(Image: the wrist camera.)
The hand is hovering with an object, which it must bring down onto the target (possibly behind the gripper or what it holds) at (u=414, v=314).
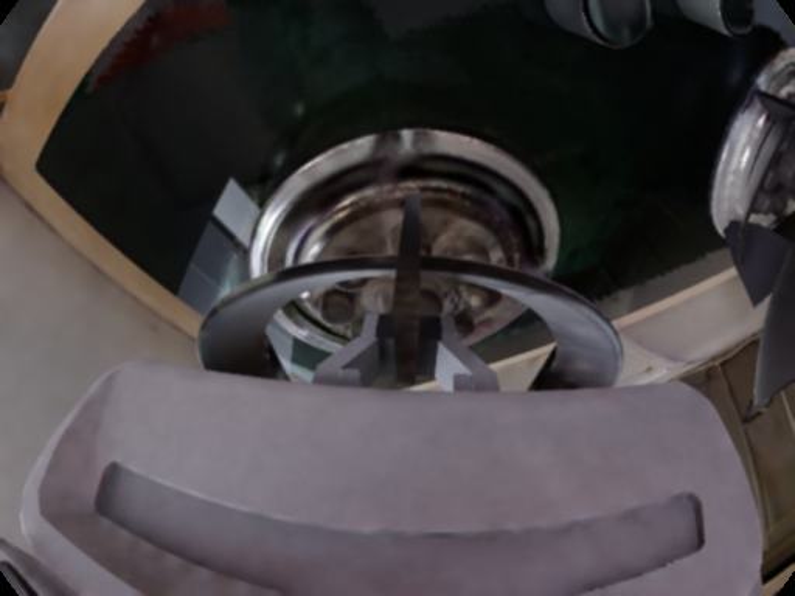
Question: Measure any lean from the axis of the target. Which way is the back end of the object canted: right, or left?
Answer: It's canted left.
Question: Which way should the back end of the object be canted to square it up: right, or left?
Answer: It should be canted right.
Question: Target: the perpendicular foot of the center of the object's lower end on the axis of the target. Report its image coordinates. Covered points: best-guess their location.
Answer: (418, 341)
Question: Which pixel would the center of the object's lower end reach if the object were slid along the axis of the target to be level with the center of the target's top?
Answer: (406, 315)
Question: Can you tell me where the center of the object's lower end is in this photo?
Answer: (410, 342)
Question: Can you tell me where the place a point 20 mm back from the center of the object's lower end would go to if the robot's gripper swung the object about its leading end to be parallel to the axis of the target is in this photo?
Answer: (414, 370)
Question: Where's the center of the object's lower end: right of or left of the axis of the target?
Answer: left
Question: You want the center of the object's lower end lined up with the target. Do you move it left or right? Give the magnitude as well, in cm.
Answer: 0.52 cm right
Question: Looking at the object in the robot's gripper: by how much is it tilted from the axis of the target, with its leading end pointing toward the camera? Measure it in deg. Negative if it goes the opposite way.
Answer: -1
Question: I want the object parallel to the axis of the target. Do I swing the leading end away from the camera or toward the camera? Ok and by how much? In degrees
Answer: 1° toward
